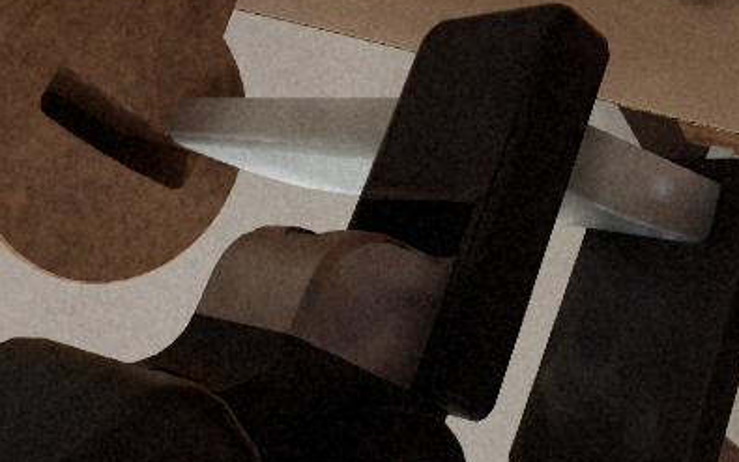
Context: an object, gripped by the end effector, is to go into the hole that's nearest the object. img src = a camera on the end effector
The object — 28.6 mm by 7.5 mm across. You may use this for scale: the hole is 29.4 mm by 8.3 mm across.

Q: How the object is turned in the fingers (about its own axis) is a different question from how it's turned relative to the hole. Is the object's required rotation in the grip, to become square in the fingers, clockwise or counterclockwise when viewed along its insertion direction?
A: Clockwise
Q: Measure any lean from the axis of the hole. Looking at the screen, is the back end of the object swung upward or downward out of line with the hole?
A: upward
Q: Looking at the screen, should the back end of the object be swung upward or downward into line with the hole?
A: downward
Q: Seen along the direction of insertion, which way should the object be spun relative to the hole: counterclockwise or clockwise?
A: It should be spun clockwise.
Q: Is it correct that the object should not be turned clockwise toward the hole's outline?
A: No
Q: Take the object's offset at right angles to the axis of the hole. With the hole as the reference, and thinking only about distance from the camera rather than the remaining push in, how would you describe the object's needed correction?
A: Closer to the camera
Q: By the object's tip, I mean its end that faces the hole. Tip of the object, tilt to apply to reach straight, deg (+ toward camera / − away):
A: 12°
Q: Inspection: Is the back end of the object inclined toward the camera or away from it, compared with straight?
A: The back end is inclined 12° toward the camera.
